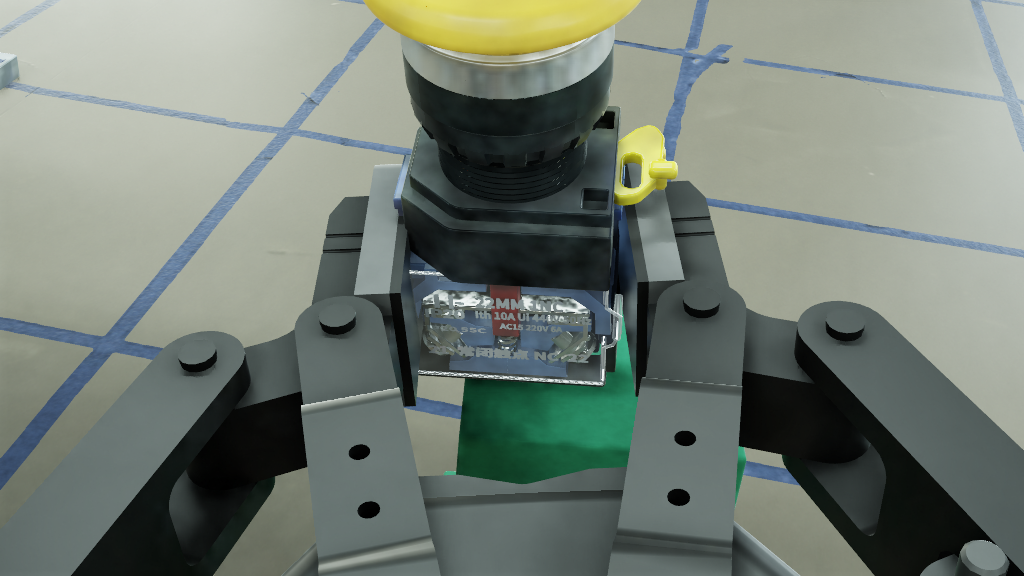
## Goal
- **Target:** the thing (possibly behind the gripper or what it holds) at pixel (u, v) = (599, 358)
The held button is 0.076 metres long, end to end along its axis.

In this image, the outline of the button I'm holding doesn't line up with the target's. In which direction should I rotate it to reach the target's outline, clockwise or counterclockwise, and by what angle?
Counterclockwise, 4°.
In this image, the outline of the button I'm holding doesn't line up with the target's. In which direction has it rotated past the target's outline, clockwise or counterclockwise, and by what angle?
Clockwise, 4°.
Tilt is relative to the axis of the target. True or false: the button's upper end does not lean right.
true
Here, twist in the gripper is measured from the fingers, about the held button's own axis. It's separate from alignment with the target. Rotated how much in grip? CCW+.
-7°
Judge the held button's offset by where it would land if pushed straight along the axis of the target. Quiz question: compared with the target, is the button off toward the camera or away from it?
Toward it
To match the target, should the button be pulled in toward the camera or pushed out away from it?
Pushed out
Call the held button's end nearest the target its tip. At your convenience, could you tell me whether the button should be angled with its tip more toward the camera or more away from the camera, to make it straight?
Toward
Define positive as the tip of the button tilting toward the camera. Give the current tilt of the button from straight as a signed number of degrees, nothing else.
-15
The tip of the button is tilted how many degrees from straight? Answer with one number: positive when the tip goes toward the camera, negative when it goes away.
-15°
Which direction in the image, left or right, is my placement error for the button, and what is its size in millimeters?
Left, 15.2 mm
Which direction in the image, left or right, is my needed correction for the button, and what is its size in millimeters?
Right, 15.2 mm
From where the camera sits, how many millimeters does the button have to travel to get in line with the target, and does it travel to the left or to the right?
15.2 mm, to the right
